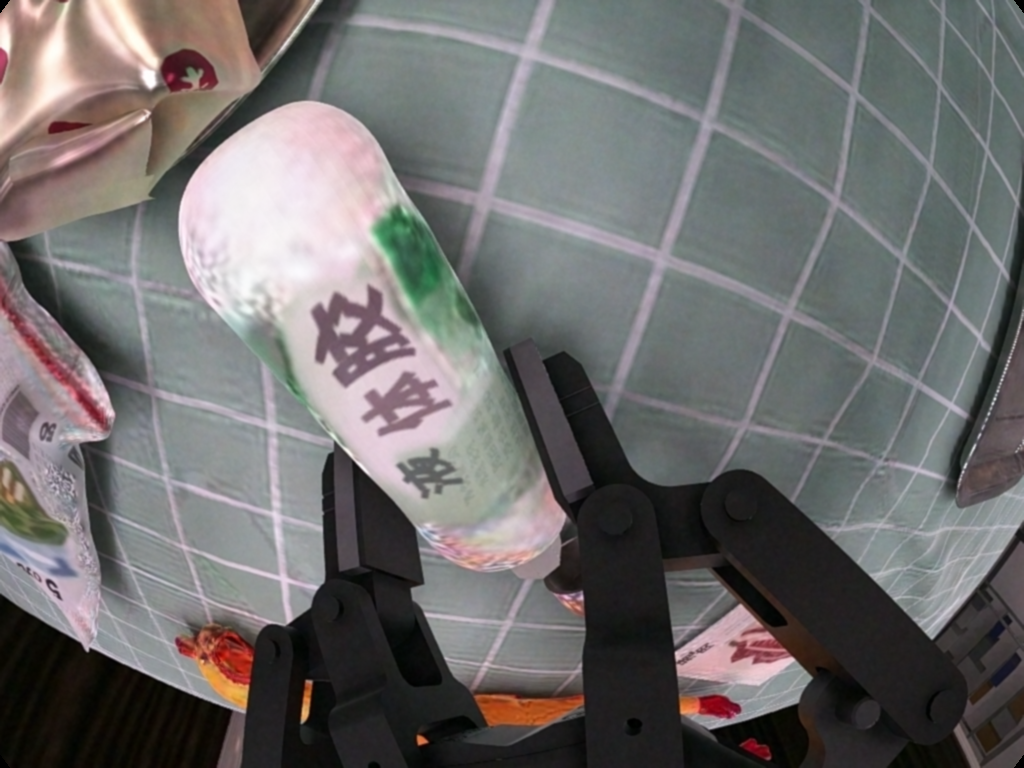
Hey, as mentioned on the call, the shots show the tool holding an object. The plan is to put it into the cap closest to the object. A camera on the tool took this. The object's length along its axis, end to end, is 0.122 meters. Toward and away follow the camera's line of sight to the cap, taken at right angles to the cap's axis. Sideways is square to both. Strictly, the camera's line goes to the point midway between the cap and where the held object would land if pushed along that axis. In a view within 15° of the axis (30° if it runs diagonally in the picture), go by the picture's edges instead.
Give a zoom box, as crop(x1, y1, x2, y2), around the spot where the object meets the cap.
crop(370, 390, 680, 700)
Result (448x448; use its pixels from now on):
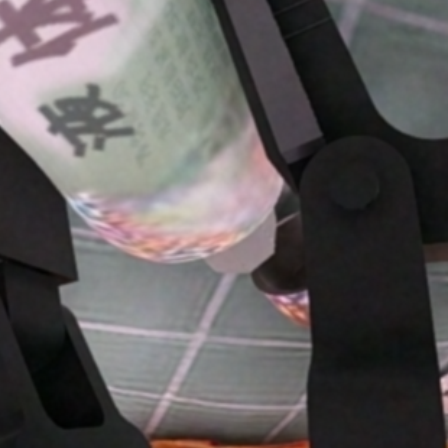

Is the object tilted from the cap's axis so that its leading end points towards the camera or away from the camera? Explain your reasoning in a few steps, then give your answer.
Leading end at (241, 233)
50 mm back along its center line: (112, 76)
If it were straight, that would be at (108, 46)
The difference has a component of 22.9 px towards the camera
At about 2.89 px/mm, that's 22.9 / 2.89 = 7.9 mm
Its back end leans asin(7.9 / 50) = 9° that way, so its leading end points away from the camera
=> away

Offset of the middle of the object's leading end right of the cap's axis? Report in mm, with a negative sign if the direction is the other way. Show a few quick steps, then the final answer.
Leading end at (241, 233), cap at (297, 252)
Gap along the axis ≈ 13.2 mm
Pushed straight in, it lands at (266, 268)
Its miss has a component of 34.6 px left
Scale that way ≈ 4.72 px/mm
Offset = 34.6 / 4.72 = 7.3 mm
=> -7.3
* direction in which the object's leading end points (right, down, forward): [0.41, 0.72, 0.56]
